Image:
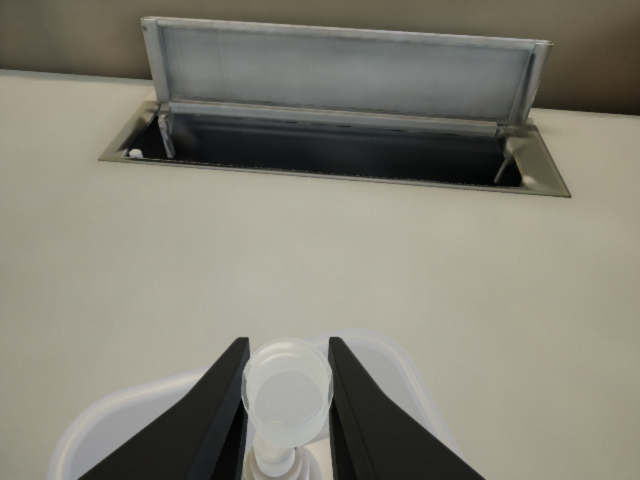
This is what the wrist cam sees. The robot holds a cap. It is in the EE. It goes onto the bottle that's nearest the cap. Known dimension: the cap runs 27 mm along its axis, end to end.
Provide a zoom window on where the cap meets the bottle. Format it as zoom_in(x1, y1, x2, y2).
zoom_in(170, 260, 390, 480)
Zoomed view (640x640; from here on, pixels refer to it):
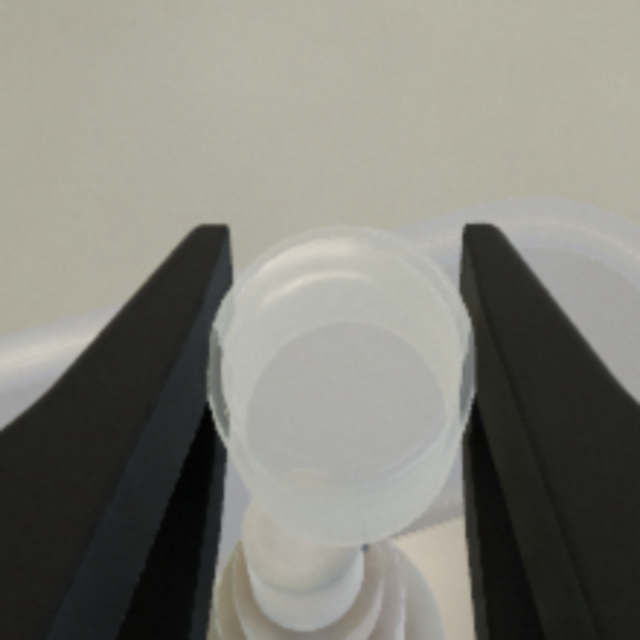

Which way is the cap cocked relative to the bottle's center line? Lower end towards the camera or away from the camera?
Away

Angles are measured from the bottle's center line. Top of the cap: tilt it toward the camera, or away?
Away

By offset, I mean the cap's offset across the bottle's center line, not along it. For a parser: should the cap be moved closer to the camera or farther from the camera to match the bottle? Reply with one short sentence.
It should be moved farther from the camera.

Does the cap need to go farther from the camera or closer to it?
Farther from the camera, by 2.1 mm.
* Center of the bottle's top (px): [301, 525]
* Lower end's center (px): [346, 423]
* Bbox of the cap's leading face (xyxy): [233, 311, 458, 546]
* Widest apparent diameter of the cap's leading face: 238 px
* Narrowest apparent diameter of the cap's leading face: 224 px
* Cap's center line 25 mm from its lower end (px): [342, 358]
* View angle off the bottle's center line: 21 deg
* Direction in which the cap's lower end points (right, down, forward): [-0.05, 0.53, 0.85]
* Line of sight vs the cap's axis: 11 deg
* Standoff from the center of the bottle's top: 2.90 cm
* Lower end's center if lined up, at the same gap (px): [287, 410]
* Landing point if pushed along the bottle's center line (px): [352, 538]
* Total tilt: 13 deg
